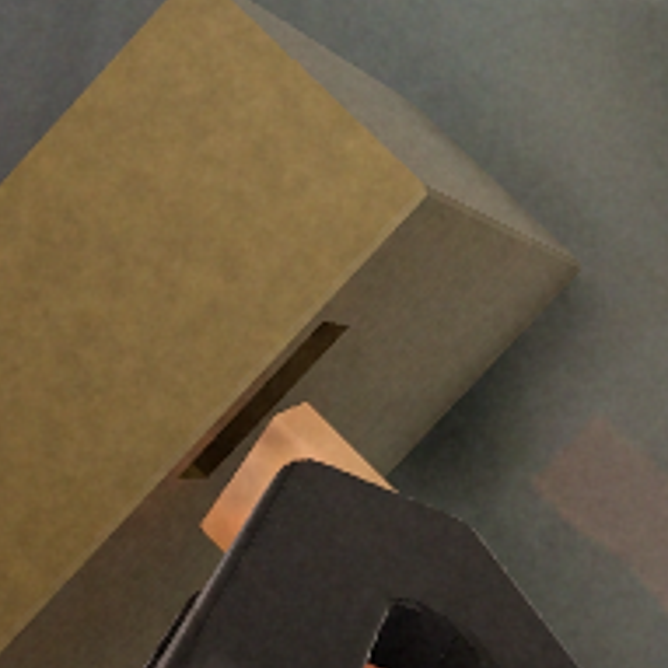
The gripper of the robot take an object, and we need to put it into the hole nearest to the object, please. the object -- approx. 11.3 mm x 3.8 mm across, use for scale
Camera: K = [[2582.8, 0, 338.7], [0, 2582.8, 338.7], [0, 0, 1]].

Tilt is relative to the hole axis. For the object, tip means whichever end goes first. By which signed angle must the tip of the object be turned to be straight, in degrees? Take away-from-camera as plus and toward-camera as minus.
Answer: -5°
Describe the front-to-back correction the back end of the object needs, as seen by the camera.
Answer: Leaning away from the camera
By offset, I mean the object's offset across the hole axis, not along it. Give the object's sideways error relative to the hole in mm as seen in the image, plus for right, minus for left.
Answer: -3.7 mm
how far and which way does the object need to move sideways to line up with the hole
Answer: 3.7 mm right
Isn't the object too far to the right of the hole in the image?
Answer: No
